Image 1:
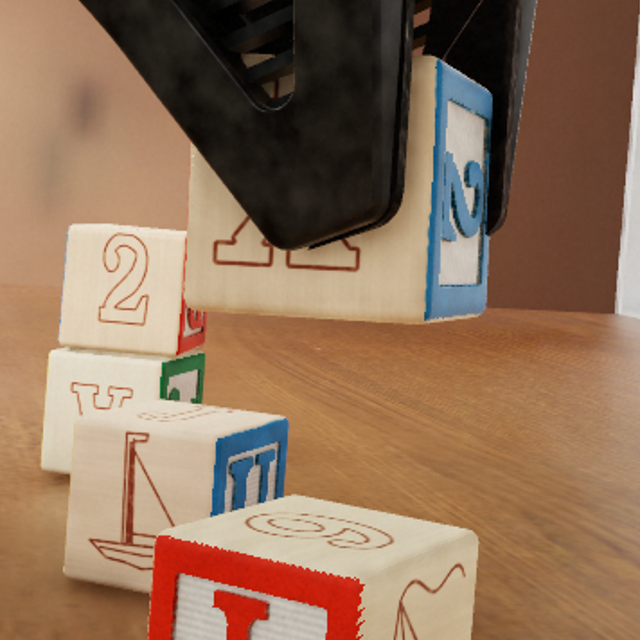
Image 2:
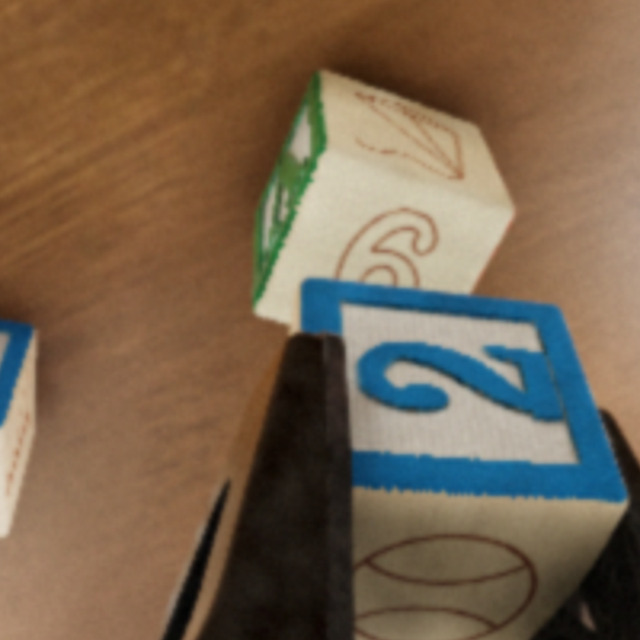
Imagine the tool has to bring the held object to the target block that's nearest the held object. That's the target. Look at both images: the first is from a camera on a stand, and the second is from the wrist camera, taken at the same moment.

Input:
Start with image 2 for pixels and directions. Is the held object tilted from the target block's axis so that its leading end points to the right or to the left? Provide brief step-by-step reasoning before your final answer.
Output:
Leading end at (407, 386)
30 mm back along its center line: (436, 594)
If it were straight, that would be at (446, 587)
The difference has a component of 11.5 px to the left
At about 10.5 px/mm, that's 11.5 / 10.5 = 1.1 mm
Its back end leans asin(1.1 / 30) = 2° that way, so its leading end points to the right
So: right

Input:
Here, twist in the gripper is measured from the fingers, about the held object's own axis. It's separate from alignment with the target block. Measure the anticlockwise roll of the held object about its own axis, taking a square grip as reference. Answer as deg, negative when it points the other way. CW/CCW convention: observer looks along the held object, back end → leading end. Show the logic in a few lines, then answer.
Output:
Across its leading end, its midline runs from (281, 373) to (527, 396)
Square in the fingers, that would run from (287, 354) to (517, 413)
So it's rolled about 12° anticlockwise
So: 12

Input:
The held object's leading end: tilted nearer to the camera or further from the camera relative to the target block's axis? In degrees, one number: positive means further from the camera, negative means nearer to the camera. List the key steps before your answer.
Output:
Leading end at (407, 386)
30 mm back along its center line: (436, 594)
If it were straight, that would be at (446, 587)
The difference has a component of 5.2 px further from the camera
At about 6.0 px/mm, that's 5.2 / 6.0 = 0.9 mm
Its back end leans asin(0.9 / 30) = 2° that way, so its leading end points nearer to the camera
So: -2

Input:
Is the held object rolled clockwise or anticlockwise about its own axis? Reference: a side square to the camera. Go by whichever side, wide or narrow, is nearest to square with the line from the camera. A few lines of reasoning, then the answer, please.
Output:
Across its leading end, its midline runs from (281, 373) to (527, 396)
Square to the camera, that would run from (282, 402) to (532, 368)
So it's rolled about 18° clockwise
So: clockwise

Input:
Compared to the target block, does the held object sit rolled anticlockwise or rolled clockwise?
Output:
anticlockwise

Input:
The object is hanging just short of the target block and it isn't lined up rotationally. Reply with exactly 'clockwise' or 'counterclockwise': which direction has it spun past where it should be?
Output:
counterclockwise
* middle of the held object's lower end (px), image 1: (343, 314)
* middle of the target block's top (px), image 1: (323, 529)
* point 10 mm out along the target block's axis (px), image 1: (330, 450)
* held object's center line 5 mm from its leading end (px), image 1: (345, 274)
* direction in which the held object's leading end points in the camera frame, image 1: [-0.05, 1.00, -0.01]
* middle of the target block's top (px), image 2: (382, 265)
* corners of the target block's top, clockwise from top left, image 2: (323, 142), (520, 211), (432, 368), (249, 317)
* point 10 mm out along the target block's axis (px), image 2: (389, 305)
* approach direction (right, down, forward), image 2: [-0.13, -0.53, 0.84]
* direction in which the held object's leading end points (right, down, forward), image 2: [-0.10, -0.56, 0.82]
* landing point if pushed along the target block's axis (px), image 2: (384, 263)
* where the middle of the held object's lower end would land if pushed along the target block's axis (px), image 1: (326, 530)
